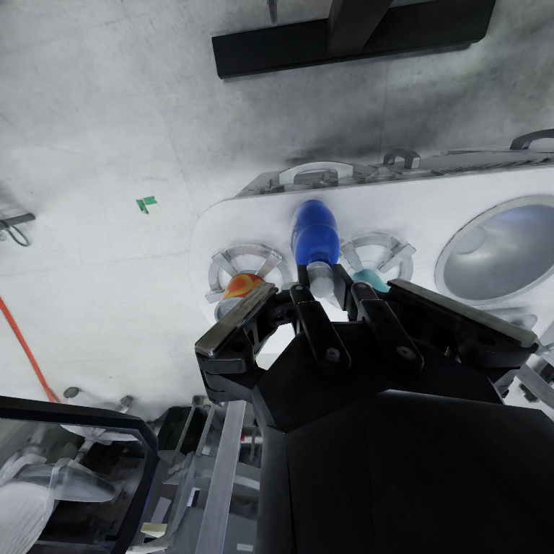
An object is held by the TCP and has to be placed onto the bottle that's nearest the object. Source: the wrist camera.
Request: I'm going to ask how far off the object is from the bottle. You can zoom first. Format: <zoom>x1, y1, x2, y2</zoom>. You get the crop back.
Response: <zoom>260, 230, 360, 330</zoom>
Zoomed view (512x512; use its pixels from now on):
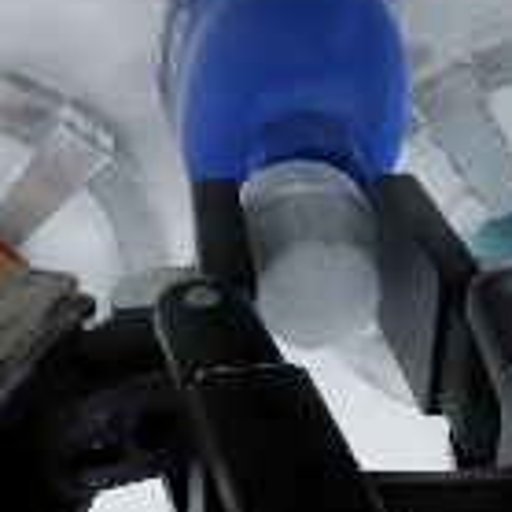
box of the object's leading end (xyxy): [221, 159, 368, 291]
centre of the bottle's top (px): (309, 190)
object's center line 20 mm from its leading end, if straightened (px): (308, 296)
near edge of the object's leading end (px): (279, 161)
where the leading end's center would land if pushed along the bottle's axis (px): (292, 218)
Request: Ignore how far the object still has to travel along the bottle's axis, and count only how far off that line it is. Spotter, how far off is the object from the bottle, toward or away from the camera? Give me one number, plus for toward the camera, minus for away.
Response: -5 mm
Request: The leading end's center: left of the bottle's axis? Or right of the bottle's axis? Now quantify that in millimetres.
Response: left, 4 mm
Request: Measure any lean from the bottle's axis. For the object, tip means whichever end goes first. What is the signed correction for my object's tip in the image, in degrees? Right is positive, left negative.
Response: 3°
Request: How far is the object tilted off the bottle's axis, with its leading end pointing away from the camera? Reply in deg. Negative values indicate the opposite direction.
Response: 5
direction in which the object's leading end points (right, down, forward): [0.03, -0.44, 0.90]
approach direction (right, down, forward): [0.06, -0.53, 0.85]
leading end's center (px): (294, 227)
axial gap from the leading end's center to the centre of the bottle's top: 3 mm
